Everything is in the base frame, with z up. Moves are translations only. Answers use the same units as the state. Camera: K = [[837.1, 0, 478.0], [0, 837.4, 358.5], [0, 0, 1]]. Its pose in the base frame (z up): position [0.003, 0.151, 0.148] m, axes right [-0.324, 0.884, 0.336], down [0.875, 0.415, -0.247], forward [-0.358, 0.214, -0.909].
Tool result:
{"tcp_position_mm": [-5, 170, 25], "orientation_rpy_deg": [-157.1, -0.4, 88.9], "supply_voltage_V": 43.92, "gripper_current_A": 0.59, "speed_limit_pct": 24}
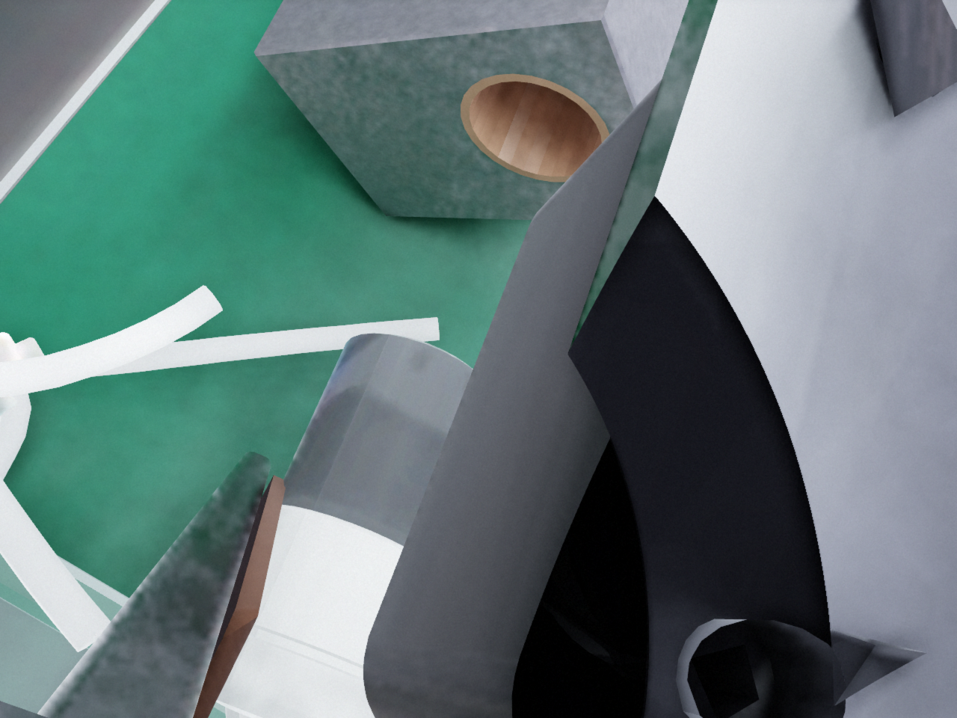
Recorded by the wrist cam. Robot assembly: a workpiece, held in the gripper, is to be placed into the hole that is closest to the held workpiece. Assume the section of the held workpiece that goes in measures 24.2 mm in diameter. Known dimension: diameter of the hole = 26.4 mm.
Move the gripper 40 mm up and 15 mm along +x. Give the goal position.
[10, 170, 65]

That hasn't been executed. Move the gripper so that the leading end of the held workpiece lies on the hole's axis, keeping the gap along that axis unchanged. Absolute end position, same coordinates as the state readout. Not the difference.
[-5, 175, 13]
